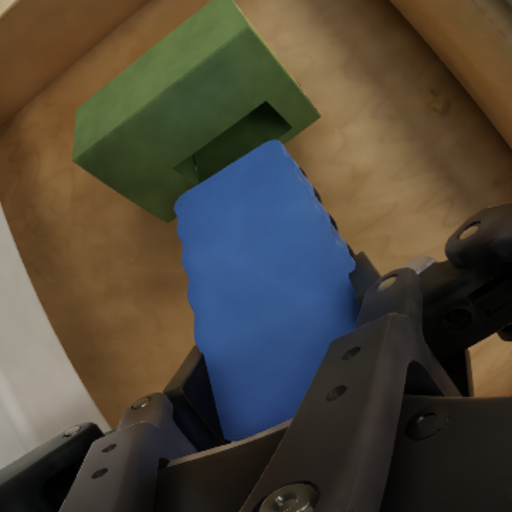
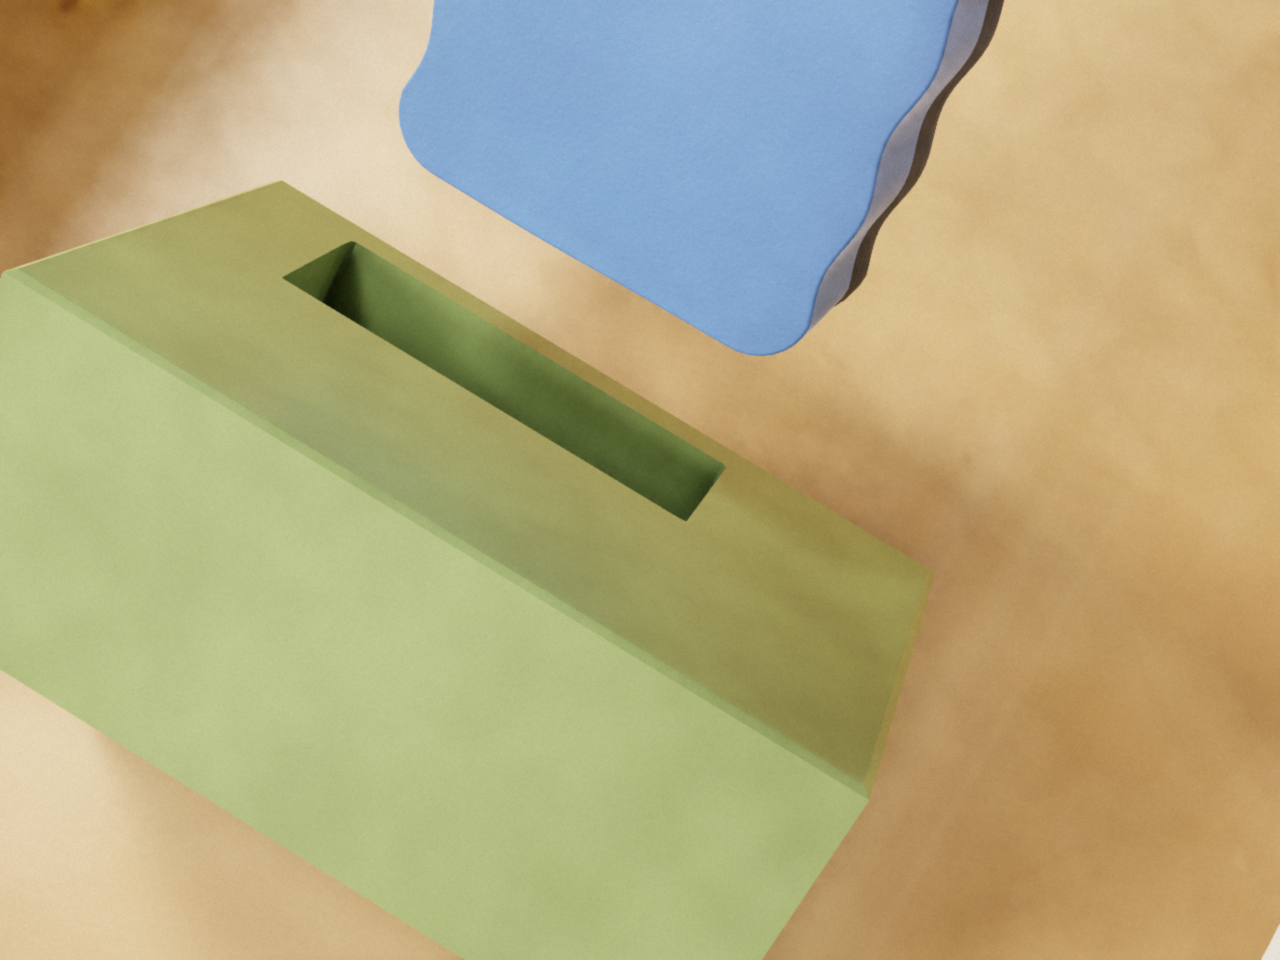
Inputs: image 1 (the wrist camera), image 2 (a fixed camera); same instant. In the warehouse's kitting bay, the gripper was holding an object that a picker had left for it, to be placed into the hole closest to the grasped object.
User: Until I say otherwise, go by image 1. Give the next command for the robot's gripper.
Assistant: Tilt the object's rear end 10 degrees away from the camera, pivoting on its leading end. Twist it 6 degrees counterclockwise, as seen from its rear end. Move the object 3.6 mm right. Then push it straight in.
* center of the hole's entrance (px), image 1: (233, 148)
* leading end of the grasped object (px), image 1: (237, 183)
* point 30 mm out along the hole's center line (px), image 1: (251, 195)
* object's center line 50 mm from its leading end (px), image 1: (269, 270)
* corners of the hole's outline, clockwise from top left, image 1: (172, 168), (267, 99), (292, 127), (202, 191)
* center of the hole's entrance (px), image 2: (510, 373)
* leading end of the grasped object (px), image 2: (612, 236)
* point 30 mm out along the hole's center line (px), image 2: (627, 151)
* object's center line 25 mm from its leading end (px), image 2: (700, 39)
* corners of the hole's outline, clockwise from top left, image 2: (275, 274), (352, 240), (727, 465), (686, 522)
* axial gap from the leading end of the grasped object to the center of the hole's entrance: 21.1 mm
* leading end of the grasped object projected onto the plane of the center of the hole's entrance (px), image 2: (529, 390)
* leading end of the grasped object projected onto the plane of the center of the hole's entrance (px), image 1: (225, 151)
